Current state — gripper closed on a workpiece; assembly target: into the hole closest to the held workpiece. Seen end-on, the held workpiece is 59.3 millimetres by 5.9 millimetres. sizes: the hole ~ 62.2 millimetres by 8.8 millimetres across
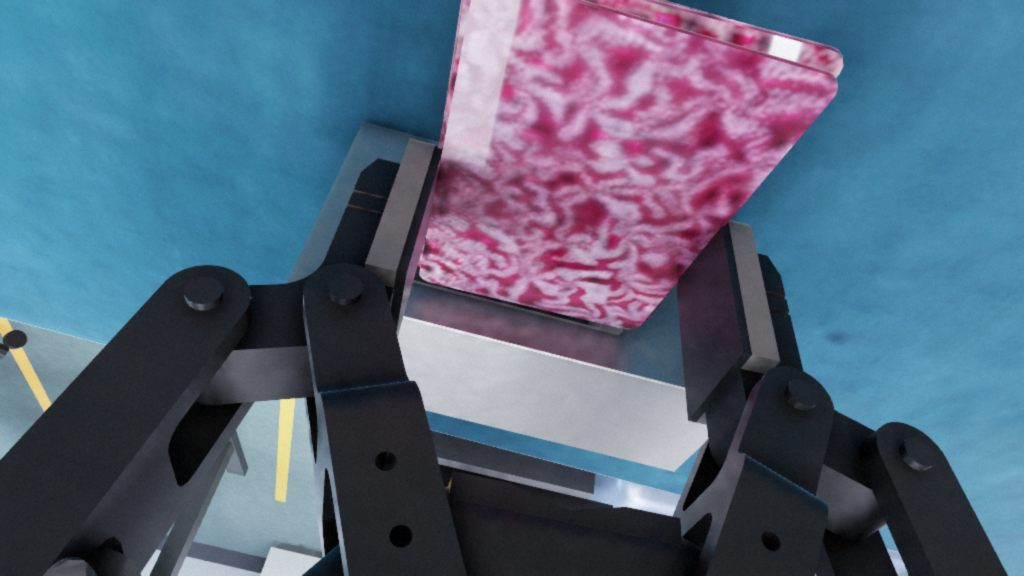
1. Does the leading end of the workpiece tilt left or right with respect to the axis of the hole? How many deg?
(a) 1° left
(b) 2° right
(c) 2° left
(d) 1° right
c
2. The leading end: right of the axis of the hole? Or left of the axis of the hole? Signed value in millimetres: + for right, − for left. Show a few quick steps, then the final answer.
Leading end at (530, 297), hole at (490, 285)
Gap along the axis ≈ 4.7 mm
Pushed straight in, it lands at (526, 307)
Its miss has a component of 41.1 px right
Scale that way ≈ 3.82 px/mm
Offset = 41.1 / 3.82 = 10.8 mm
Answer: 10.8
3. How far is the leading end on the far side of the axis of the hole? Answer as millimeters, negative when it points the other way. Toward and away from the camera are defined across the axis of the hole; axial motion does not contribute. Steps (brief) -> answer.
Leading end at (530, 297), hole at (490, 285)
Gap along the axis ≈ 4.7 mm
Pushed straight in, it lands at (526, 307)
Its miss has a component of 8.8 px toward the camera
Scale that way ≈ 3.05 px/mm
Offset = 8.8 / 3.05 = 2.9 mm
Answer: -2.9
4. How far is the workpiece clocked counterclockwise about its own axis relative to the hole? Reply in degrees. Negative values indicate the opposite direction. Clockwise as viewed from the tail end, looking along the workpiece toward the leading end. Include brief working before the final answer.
Across its leading end, its midline runs from (424, 272) to (632, 321)
Matched to the hole, that would run from (425, 268) to (632, 324)
So it's rolled about 2° counterclockwise
Answer: 2
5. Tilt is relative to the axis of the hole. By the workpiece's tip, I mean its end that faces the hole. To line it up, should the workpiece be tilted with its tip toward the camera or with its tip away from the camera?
Tilt it 6° with its tip toward the camera.
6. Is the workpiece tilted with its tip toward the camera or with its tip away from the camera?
It's tilted 6° with its tip away from the camera.
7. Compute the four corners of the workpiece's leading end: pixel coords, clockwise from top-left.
(427, 262), (633, 311), (632, 331), (422, 282)
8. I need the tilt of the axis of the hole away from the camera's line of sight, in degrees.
37°
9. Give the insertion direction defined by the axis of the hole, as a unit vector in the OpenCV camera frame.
[-0.20, 0.58, 0.79]
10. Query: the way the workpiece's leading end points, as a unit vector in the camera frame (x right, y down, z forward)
[-0.20, 0.49, 0.85]
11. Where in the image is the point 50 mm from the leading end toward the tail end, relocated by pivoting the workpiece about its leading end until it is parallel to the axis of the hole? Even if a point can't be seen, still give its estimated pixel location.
(585, 152)
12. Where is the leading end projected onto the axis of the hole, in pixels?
(493, 275)
